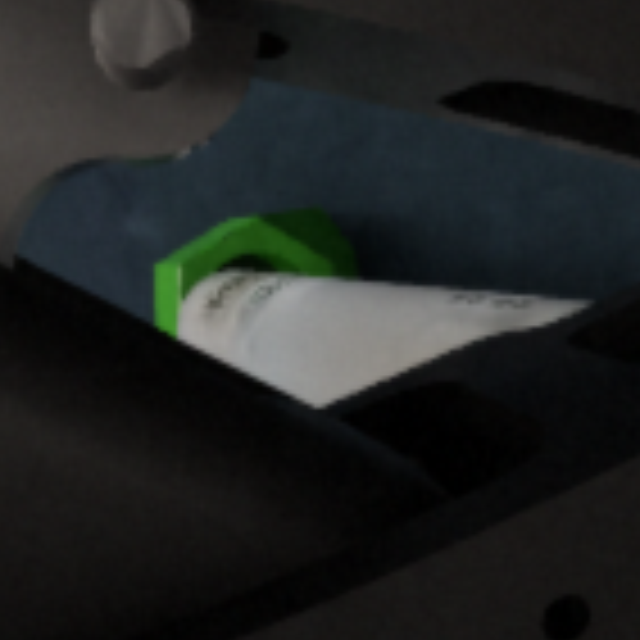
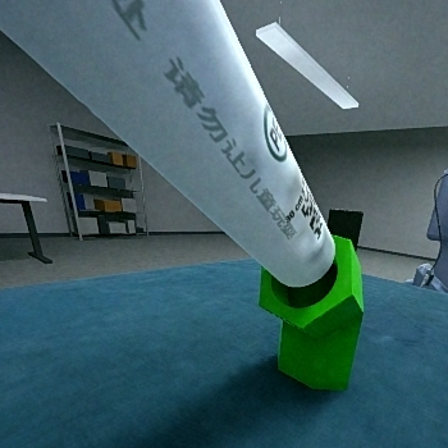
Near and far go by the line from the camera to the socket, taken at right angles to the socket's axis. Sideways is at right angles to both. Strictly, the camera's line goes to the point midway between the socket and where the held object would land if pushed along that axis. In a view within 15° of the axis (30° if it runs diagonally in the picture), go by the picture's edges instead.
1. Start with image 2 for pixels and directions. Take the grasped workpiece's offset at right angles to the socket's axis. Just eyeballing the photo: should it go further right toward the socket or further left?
It should go further left.

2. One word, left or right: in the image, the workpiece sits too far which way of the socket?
right

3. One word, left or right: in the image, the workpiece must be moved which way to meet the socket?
left

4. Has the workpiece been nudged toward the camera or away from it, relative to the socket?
Away from it
